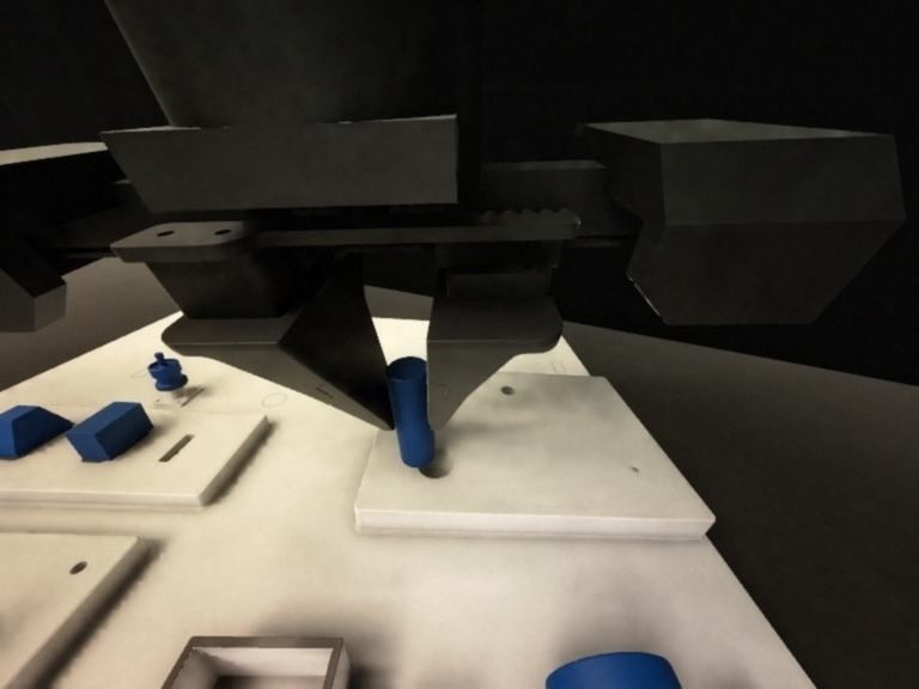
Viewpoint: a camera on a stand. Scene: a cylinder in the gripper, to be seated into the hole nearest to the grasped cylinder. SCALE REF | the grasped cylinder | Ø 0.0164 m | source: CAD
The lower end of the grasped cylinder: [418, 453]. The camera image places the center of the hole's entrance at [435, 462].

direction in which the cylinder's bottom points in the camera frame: [0.02, 0.85, 0.52]

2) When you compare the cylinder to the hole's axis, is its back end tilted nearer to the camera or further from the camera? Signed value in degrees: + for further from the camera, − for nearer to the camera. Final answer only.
-2.8

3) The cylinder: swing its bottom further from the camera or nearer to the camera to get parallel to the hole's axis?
nearer

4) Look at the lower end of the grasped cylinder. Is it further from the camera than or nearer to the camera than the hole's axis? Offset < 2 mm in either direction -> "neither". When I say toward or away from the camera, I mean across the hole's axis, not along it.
further

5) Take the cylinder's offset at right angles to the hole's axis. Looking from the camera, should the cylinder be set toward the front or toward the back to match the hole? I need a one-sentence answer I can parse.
It should be set toward the front.
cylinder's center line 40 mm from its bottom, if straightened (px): [419, 383]
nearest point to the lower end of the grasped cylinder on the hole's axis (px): [435, 457]
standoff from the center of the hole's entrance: 3.2 mm

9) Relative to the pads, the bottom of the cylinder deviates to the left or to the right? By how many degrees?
left, 0.7°
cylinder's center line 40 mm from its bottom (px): [409, 386]
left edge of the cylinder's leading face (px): [401, 454]
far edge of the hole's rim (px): [435, 448]
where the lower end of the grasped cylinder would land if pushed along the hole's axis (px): [418, 457]
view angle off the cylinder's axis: 39.2°
